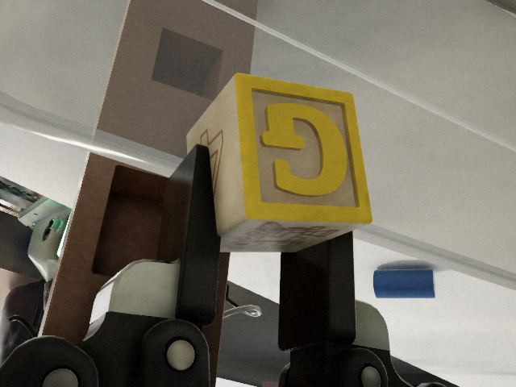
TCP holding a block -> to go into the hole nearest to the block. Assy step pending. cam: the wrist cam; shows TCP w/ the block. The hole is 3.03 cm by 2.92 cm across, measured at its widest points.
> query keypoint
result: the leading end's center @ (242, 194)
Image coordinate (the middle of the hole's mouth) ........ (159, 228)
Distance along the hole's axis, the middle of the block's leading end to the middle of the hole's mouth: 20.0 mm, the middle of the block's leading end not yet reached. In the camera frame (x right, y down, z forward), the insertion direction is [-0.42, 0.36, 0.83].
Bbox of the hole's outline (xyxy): [90, 164, 217, 294]
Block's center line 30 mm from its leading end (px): (305, 149)
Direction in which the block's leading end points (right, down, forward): [-0.44, 0.29, 0.85]
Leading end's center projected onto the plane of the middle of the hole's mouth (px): (214, 219)
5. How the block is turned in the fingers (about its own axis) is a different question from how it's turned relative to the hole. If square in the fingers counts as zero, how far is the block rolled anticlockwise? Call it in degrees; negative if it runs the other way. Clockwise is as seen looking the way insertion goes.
10.8
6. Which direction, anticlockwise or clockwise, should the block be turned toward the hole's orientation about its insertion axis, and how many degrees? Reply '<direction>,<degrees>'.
clockwise,12.4
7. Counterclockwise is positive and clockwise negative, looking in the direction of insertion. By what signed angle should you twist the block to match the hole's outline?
-12.4°
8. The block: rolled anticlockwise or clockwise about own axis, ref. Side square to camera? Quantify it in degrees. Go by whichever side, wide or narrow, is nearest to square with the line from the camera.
Clockwise, 34.6°
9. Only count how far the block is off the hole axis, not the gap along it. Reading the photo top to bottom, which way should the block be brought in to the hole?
Toward the bottom
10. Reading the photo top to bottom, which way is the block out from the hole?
Toward the top
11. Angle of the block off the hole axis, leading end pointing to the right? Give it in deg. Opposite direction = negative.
-1.2
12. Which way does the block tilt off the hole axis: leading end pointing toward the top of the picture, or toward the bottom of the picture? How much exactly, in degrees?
Up, 4.0°
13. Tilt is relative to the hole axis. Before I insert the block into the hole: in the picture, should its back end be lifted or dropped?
Lifted
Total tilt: 4.2°
